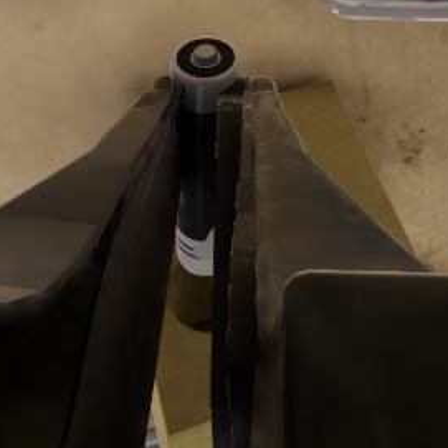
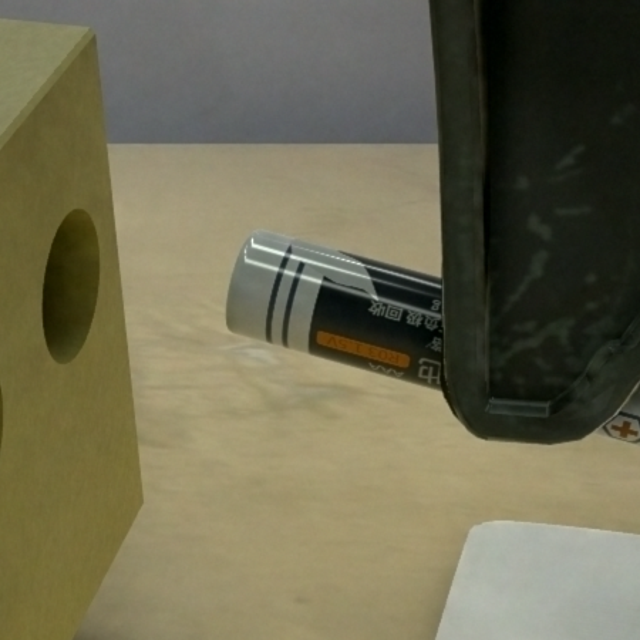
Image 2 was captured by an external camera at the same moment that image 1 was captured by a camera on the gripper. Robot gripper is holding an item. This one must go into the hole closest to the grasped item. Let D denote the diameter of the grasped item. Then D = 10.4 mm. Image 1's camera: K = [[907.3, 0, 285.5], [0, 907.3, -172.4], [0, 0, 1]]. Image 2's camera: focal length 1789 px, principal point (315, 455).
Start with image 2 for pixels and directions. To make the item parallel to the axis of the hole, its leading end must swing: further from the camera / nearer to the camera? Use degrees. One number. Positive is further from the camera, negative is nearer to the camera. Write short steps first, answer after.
If it were straight, the item would be seen about 75° from end-on
It's seen about 77° from end-on
Its tail end leans 77 - 75 = 2° further from the camera, so its leading end points nearer to the camera
Answer: 2

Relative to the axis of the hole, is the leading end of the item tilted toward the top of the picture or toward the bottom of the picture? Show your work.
Leading end at (240, 279)
10 mm back along its center line: (338, 306)
If it were straight, that would be at (340, 292)
The difference has a component of 14.4 px toward the bottom of the picture
At about 10.47 px/mm, that's 14.4 / 10.47 = 1.4 mm
Its tail end leans asin(1.4 / 10) = 8° that way, so its leading end points toward the top of the picture
Answer: up

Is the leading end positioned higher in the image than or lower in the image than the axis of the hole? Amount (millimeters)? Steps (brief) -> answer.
Leading end at (240, 279), hole at (72, 286)
Gap along the axis ≈ 17.4 mm
Pushed straight in, it lands at (72, 258)
Its miss has a component of 27.9 px toward the top of the picture
Scale that way ≈ 10.11 px/mm
Offset = 27.9 / 10.11 = 2.8 mm
Answer: higher, 2.8 mm

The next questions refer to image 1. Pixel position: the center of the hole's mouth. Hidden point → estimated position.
(209, 288)

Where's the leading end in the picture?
(207, 250)

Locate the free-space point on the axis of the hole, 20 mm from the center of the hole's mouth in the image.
(207, 226)

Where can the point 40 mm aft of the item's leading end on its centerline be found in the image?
(205, 69)

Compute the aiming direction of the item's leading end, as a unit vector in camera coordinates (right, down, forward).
[-0.03, 0.89, 0.45]

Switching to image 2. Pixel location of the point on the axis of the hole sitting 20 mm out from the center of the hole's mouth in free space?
(265, 311)

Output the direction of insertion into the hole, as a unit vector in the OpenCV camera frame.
[-0.97, -0.14, 0.21]

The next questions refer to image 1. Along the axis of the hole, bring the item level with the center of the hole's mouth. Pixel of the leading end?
(208, 304)
